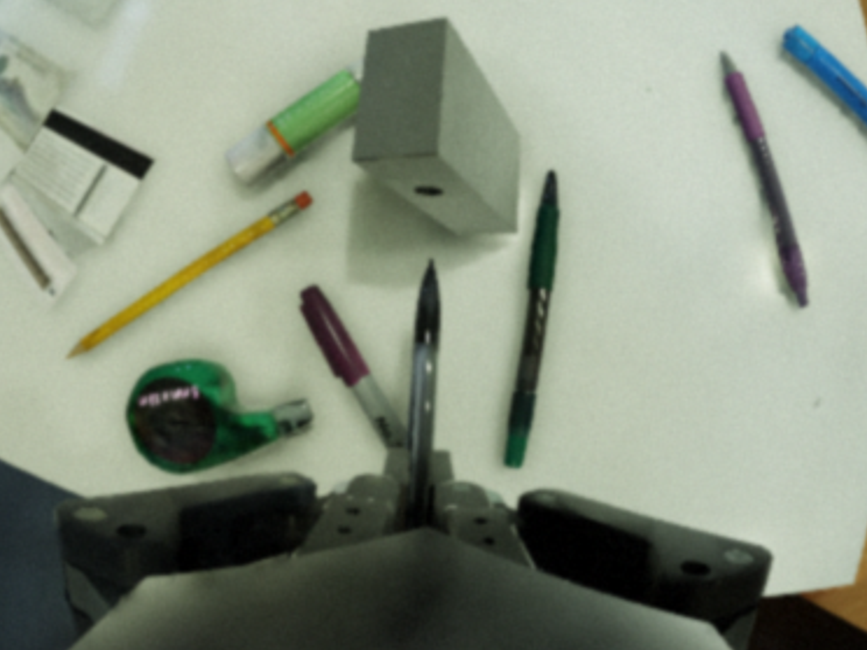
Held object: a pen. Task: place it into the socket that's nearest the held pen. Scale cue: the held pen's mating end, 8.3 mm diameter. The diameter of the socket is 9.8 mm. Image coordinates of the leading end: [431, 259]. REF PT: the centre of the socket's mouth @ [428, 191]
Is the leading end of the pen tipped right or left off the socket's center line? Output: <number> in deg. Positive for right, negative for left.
-1
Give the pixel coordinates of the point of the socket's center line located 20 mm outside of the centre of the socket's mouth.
[424, 249]
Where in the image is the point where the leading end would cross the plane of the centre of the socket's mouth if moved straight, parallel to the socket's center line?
[436, 193]
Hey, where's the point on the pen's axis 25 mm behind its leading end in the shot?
[426, 334]
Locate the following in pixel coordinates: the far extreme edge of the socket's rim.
[428, 195]
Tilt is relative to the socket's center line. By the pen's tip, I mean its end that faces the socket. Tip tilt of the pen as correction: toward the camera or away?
As correction, the tip should be tilted 8° toward the camera.
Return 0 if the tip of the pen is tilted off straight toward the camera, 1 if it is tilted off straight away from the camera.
1
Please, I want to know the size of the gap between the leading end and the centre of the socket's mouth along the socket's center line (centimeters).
2.2 cm
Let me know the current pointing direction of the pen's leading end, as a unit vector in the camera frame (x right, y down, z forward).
[0.07, -0.94, 0.33]
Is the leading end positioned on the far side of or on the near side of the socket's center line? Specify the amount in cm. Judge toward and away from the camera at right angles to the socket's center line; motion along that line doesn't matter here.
Unclear from this view: somewhere between 0.0 cm and 1.2 cm to the far side. A closer look or another angle would help.
